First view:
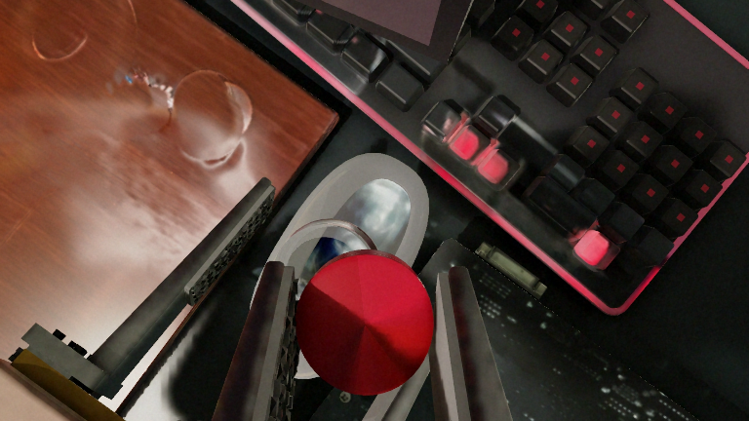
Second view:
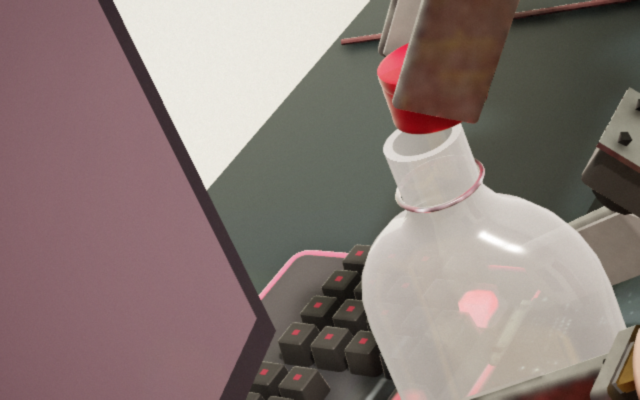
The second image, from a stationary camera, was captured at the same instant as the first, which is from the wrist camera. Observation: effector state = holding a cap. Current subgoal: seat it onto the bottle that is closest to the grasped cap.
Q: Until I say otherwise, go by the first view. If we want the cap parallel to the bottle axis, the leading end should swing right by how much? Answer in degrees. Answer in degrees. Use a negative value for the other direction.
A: +1

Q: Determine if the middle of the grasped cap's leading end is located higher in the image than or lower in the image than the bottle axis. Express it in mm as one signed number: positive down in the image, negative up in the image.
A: +9

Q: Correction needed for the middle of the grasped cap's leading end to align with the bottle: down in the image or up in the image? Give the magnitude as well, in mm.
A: 9 mm up

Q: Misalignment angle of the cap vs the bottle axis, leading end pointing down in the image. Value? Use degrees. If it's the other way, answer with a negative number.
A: -1

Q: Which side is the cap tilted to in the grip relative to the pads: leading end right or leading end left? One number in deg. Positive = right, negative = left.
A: +1
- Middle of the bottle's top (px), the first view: (323, 276)
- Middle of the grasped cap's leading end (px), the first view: (365, 312)
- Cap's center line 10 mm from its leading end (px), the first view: (365, 319)
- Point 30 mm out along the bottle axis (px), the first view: (310, 286)
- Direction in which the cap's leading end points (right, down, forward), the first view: [-0.01, 0.03, 1.00]
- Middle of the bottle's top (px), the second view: (422, 137)
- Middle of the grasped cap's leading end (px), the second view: (440, 106)
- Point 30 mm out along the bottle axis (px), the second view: (389, 54)
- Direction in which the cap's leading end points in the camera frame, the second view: [0.34, 0.81, 0.48]
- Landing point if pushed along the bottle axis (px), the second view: (442, 112)
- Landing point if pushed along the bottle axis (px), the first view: (366, 311)

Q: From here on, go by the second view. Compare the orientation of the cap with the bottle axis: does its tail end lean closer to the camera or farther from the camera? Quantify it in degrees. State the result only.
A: 1° farther

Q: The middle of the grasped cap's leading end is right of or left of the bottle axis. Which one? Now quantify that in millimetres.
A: 9 mm right
